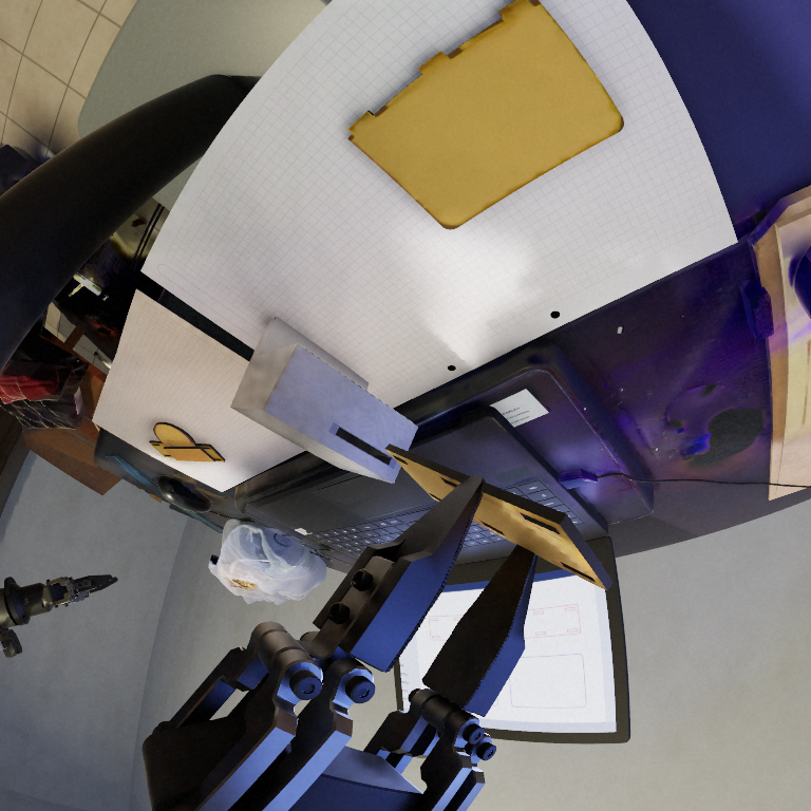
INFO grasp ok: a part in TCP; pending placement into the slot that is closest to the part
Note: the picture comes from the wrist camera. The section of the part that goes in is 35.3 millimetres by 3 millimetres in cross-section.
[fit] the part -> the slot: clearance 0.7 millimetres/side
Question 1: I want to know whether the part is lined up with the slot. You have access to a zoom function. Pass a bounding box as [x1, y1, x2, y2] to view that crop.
[260, 290, 710, 740]
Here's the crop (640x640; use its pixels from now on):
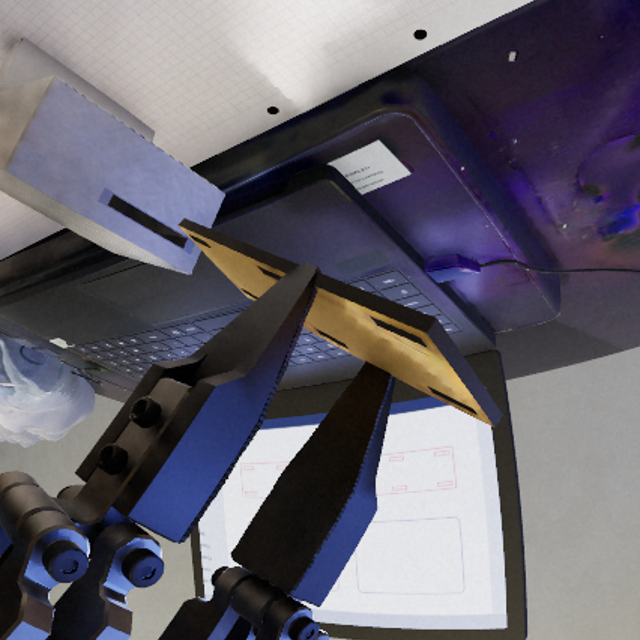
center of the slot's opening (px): (149, 222)
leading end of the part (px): (215, 258)
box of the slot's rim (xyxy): [107, 194, 187, 249]
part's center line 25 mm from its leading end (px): (254, 278)
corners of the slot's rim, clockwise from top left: (113, 194), (187, 238), (183, 249), (107, 205)
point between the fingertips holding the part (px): (352, 314)
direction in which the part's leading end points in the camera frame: [-0.42, -0.07, 0.90]
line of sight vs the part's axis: 29.1 degrees

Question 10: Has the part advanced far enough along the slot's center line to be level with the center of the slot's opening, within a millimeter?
no
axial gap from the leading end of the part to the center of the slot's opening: 34.9 mm
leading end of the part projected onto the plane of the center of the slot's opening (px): (155, 244)

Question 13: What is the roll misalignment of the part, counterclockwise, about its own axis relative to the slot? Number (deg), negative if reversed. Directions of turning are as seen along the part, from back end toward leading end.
-15.7

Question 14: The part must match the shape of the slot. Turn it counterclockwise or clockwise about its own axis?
counterclockwise

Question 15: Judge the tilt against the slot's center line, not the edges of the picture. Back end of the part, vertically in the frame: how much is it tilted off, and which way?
6.5°, down

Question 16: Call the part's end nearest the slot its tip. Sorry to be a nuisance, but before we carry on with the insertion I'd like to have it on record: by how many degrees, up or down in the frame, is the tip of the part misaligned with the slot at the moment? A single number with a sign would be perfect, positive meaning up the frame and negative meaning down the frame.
+6.5°

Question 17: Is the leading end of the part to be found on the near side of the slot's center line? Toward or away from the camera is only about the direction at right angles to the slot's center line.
no

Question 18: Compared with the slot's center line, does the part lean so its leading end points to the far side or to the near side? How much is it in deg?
12.0 degrees to the far side

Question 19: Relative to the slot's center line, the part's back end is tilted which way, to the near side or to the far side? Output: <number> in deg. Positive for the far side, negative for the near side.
-12.0
